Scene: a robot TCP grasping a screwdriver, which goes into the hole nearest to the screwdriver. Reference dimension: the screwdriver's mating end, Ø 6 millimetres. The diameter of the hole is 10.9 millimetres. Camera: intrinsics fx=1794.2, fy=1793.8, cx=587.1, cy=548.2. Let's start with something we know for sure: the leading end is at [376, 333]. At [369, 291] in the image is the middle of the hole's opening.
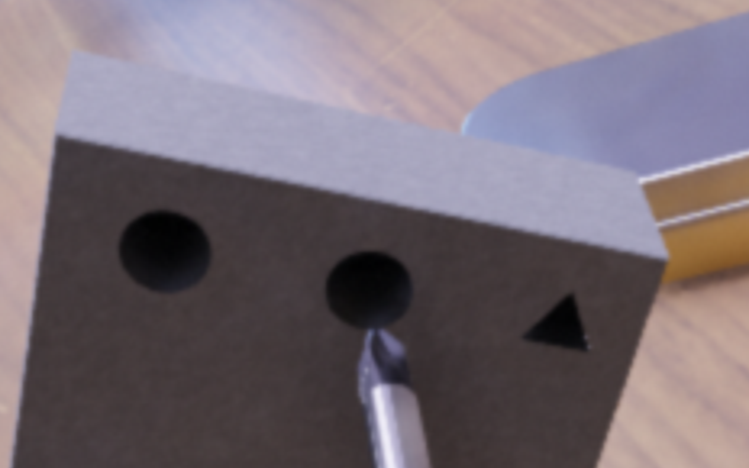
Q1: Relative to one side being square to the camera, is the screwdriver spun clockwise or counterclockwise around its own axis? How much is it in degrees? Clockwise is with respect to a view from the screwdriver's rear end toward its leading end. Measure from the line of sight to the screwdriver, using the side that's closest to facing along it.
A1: clockwise, 21°
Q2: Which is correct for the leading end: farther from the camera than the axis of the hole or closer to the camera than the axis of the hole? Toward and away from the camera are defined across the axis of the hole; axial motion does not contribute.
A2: closer
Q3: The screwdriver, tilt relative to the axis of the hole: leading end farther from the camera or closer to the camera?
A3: closer
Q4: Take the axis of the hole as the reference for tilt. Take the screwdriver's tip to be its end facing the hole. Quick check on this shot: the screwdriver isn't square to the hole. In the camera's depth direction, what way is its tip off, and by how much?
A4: Toward the camera, 6°
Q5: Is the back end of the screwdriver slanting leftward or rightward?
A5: It slants rightward.
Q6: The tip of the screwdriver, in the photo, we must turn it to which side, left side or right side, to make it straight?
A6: right
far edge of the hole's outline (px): [373, 329]
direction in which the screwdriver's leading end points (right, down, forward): [-0.19, -0.66, 0.73]
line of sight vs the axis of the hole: 28°
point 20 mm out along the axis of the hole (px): [377, 372]
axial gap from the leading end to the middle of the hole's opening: 18 mm
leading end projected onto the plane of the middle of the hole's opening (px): [368, 261]
